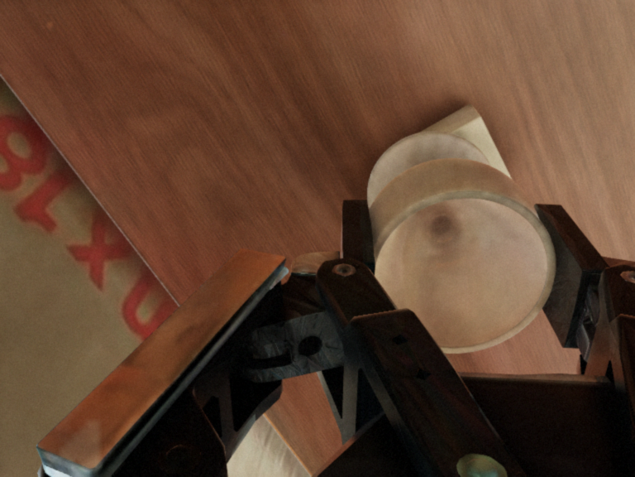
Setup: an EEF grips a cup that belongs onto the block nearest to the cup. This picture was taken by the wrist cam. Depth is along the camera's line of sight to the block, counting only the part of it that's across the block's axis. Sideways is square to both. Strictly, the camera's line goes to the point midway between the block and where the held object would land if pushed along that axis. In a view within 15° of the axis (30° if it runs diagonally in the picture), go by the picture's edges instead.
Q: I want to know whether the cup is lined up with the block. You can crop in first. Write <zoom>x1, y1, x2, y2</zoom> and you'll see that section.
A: <zoom>250, 20, 600, 370</zoom>
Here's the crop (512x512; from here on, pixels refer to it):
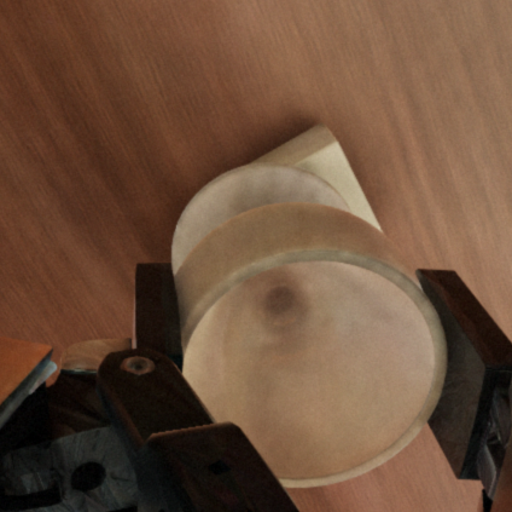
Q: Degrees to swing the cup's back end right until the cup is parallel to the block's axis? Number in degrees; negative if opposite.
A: +1
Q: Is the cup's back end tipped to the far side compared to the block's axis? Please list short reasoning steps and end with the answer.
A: If it were straight, the cup would be seen about 27° from end-on
It's seen about 23° from end-on
Its back end leans 27 - 23 = 4° to the near side, so its leading end points to the far side
Answer: No
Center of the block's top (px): (305, 225)
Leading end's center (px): (262, 249)
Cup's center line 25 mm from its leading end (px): (279, 295)
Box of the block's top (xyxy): [219, 139, 390, 303]
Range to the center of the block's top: 20.6 cm
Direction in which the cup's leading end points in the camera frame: [0.04, -0.45, 0.89]
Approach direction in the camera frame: [-0.01, -0.49, 0.87]
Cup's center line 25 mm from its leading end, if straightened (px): (284, 301)
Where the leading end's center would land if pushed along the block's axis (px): (259, 242)
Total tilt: 4°
